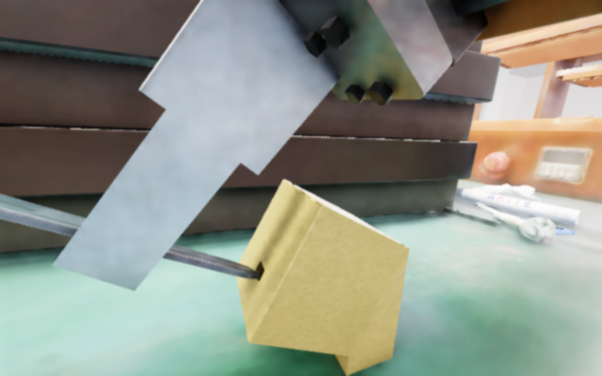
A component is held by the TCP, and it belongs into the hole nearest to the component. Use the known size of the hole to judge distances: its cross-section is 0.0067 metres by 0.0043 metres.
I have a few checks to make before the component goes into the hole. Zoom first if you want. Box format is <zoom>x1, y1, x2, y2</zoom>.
<zoom>130, 170, 280, 320</zoom>
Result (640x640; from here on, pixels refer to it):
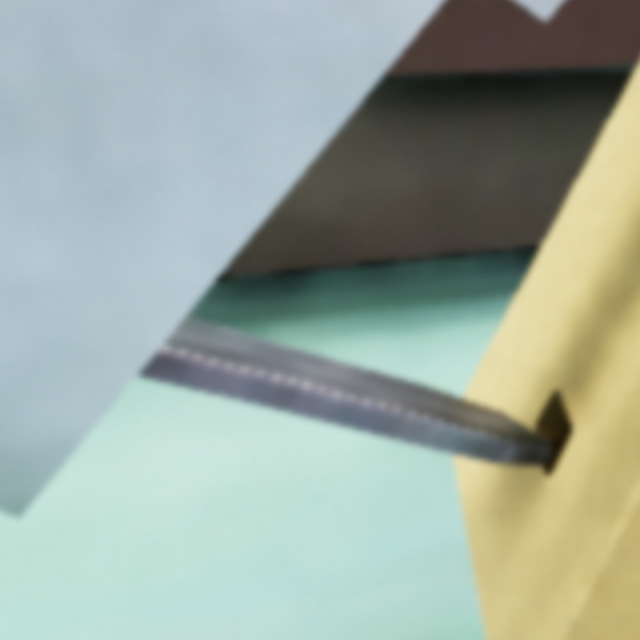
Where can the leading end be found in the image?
(547, 452)
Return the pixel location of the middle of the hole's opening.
(552, 431)
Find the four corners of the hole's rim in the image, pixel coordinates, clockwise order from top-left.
(556, 384), (574, 431), (547, 481), (531, 430)
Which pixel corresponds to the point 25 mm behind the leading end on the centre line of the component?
(208, 361)
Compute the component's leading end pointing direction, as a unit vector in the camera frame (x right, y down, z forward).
[0.80, 0.41, 0.43]
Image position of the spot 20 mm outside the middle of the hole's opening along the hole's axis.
(295, 355)
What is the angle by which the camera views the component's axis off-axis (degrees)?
66 degrees
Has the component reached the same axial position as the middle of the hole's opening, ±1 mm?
yes
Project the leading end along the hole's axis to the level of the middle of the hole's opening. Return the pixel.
(547, 452)
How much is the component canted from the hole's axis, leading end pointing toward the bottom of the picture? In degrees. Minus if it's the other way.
-1
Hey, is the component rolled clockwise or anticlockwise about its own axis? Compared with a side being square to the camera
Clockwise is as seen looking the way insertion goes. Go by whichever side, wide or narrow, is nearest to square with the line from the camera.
clockwise
